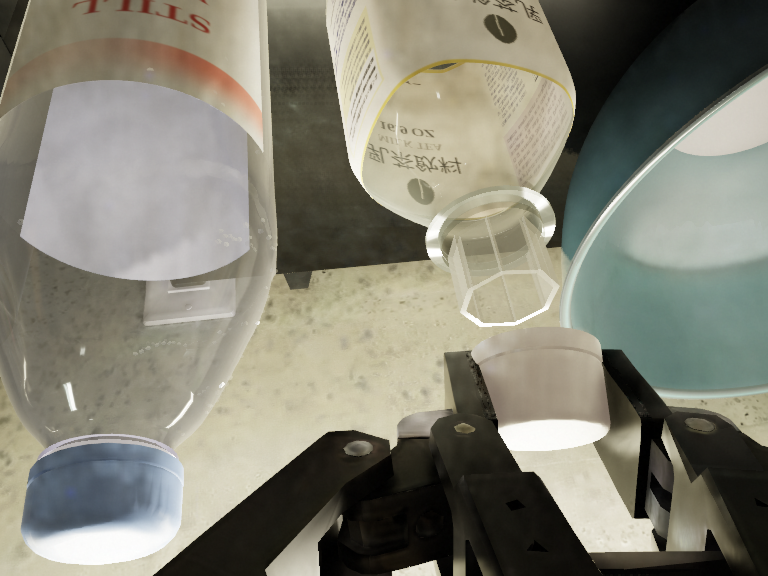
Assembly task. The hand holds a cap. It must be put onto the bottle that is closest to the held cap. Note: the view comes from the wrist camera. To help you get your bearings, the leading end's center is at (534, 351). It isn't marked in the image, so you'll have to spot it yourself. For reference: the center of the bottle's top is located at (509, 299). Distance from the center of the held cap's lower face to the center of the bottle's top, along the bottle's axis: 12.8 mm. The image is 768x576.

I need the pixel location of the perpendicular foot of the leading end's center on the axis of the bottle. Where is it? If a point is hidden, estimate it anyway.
(522, 345)

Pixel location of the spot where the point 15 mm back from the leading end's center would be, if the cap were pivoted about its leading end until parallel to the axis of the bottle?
(552, 410)

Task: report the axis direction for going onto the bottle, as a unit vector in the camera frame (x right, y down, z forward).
[-0.13, -0.80, 0.58]

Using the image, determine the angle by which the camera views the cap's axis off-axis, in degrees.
69°

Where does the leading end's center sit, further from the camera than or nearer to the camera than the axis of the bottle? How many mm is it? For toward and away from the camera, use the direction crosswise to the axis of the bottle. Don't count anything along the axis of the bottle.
Further, 4.1 mm

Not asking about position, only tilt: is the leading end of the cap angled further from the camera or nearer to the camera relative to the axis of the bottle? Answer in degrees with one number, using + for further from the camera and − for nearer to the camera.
-7

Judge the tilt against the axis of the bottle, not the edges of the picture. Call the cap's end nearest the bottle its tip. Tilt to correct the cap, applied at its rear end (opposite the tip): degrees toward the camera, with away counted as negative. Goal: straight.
7°

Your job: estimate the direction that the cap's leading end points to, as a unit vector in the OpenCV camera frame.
[-0.01, -0.89, 0.45]

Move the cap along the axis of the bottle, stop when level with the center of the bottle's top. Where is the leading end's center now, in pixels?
(520, 305)

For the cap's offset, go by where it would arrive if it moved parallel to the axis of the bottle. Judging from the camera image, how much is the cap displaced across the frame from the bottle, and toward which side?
2.2 mm toward the right

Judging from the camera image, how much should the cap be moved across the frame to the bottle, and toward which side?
2.2 mm toward the left
